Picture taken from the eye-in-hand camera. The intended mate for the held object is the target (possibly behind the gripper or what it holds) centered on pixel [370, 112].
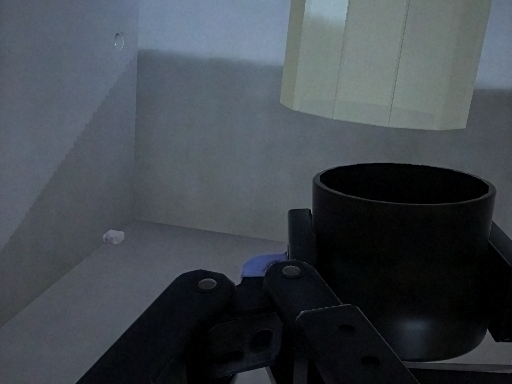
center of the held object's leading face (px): [401, 180]
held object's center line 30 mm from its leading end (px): [394, 284]
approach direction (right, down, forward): [0.10, -0.95, -0.28]
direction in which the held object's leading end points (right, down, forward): [-0.01, -0.96, -0.27]
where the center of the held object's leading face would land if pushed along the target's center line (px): [413, 109]

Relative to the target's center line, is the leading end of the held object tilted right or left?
left

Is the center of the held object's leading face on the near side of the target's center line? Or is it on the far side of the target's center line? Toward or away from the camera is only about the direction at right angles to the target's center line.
far side

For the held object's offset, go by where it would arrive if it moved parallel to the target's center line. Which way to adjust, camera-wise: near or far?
Near.
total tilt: 6°
